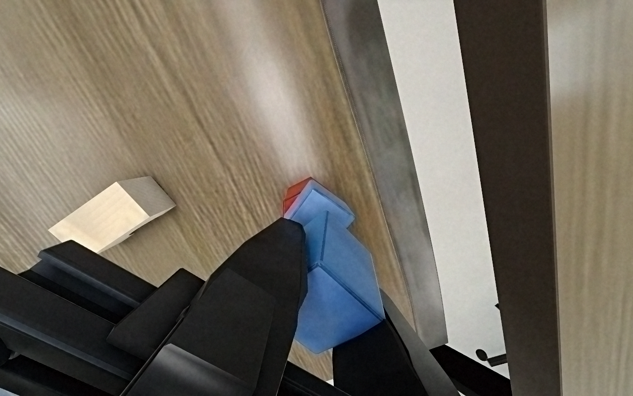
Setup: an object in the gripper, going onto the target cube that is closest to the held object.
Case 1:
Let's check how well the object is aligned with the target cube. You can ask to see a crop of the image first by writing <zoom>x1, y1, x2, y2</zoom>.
<zoom>230, 130, 420, 320</zoom>
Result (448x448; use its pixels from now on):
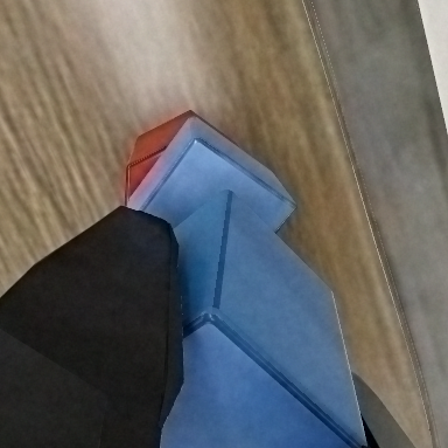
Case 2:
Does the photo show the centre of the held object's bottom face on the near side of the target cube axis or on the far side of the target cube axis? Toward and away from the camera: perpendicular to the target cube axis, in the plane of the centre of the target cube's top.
Far side
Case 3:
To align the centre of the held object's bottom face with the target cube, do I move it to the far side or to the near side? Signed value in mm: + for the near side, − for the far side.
5.8
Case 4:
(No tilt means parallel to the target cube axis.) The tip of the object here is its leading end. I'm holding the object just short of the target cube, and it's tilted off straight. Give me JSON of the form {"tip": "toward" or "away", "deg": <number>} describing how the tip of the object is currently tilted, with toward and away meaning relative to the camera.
{"tip": "toward", "deg": 7}
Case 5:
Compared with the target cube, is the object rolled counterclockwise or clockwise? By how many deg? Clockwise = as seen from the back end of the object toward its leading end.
Clockwise, 9°
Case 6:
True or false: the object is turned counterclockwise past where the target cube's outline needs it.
False
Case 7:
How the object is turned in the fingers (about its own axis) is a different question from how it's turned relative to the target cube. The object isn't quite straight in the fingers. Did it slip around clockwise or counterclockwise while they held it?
It slipped around clockwise, 8 degrees.
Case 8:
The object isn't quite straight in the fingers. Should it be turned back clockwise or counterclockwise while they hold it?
It should be turned back counterclockwise, 8 degrees.
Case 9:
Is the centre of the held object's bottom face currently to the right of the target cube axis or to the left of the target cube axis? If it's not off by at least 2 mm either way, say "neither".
neither
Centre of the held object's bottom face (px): [222, 285]
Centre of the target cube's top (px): [207, 225]
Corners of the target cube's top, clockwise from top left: [196, 132], [300, 207], [217, 309], [113, 243]
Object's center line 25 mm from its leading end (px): [209, 407]
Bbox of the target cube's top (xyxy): [113, 132, 300, 309]
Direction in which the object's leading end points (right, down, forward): [0.11, -0.39, 0.91]
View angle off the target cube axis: 23°
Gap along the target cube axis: 15.5 mm
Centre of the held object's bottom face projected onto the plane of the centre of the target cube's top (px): [215, 248]
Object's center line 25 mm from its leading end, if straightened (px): [243, 384]
